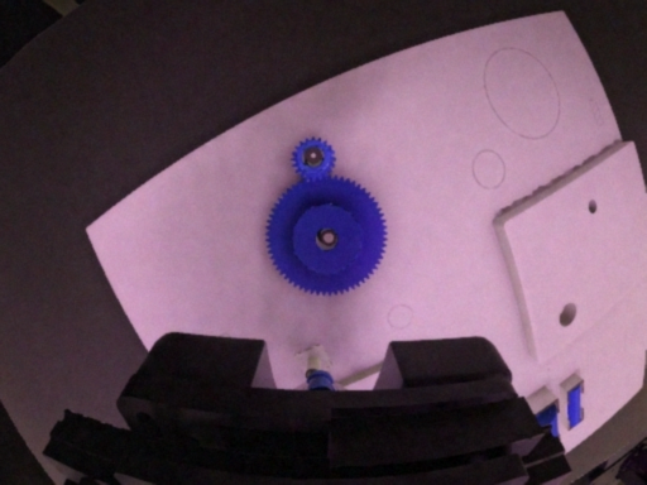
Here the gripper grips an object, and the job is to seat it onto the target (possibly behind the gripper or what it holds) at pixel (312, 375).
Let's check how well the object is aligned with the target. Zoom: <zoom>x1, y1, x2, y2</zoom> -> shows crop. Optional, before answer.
<zoom>250, 340, 380, 470</zoom>
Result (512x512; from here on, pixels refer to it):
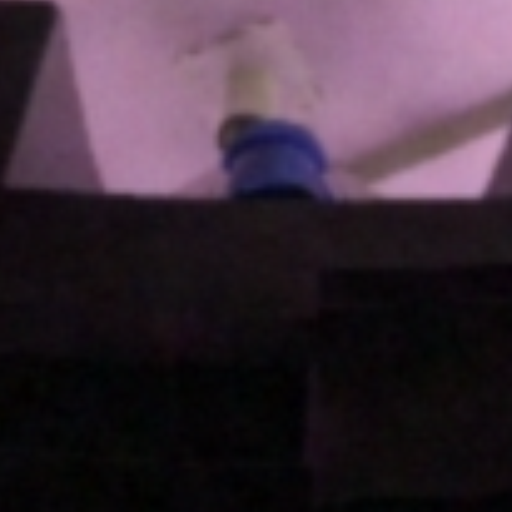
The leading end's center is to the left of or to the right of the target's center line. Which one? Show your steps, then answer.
Leading end at (273, 162), target at (246, 140)
Gap along the axis ≈ 3.0 mm
Pushed straight on, it lands at (274, 150)
Its miss has a component of 28.5 px to the right
Scale that way ≈ 7.18 px/mm
Offset = 28.5 / 7.18 = 4.0 mm
Answer: right
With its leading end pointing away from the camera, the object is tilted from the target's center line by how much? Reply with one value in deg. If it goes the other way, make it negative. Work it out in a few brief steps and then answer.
If it were straight, the object would be seen about 33° from end-on
It's seen about 33° from end-on
Its back end leans 33 - 33 = 0°
Answer: 0
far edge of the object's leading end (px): (271, 204)
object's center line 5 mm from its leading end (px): (273, 181)
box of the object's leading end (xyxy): [220, 117, 327, 204]
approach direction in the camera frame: [0.00, -0.14, 0.99]
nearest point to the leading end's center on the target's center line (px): (245, 151)
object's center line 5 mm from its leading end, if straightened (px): (273, 182)
